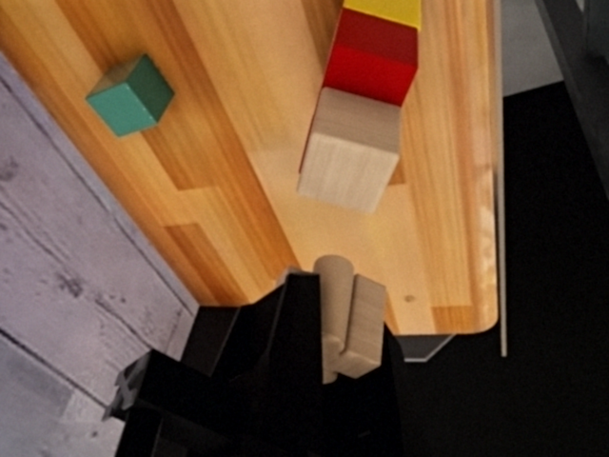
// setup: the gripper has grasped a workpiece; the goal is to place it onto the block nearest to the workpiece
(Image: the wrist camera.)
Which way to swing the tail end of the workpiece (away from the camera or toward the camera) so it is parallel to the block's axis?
Toward
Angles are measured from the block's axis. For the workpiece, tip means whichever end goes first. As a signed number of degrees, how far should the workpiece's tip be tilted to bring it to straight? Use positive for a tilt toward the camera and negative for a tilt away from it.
-2°
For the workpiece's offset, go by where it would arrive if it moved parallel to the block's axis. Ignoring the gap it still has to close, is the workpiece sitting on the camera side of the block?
No
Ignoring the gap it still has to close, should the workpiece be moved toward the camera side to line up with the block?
Yes
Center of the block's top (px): (344, 178)
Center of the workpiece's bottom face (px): (330, 282)
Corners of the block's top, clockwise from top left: (311, 134), (400, 157), (373, 216), (295, 196)
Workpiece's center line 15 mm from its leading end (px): (323, 324)
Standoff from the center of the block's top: 34.0 mm
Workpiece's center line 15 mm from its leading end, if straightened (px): (324, 324)
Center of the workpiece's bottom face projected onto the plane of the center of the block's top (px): (341, 205)
